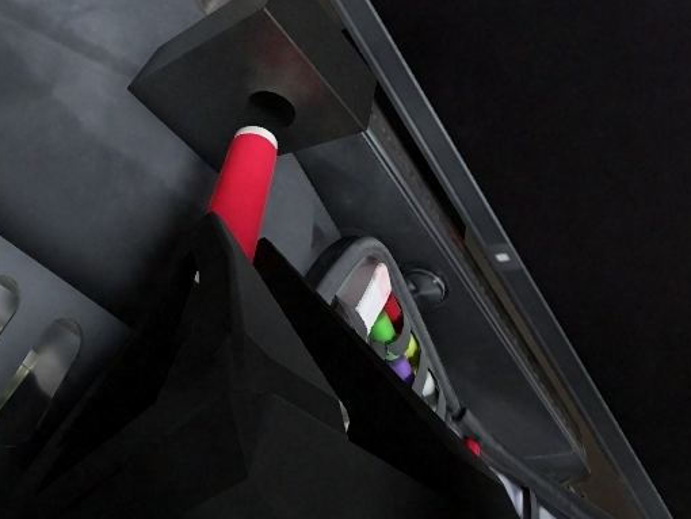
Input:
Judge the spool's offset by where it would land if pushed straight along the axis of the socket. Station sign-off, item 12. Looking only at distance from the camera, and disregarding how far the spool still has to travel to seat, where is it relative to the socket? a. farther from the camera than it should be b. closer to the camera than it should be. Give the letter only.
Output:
a
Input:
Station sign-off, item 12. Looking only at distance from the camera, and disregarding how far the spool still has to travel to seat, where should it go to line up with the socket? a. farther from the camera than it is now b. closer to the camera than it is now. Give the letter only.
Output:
b
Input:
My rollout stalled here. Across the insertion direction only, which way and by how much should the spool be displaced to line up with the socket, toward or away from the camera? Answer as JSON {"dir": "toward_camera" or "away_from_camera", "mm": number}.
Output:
{"dir": "toward_camera", "mm": 2.2}
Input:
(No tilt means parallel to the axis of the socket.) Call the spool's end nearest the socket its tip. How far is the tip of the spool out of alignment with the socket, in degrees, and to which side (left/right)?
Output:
4.5 degrees, left
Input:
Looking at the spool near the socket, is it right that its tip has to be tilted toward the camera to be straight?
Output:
Yes
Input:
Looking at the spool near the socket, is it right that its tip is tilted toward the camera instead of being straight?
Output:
No
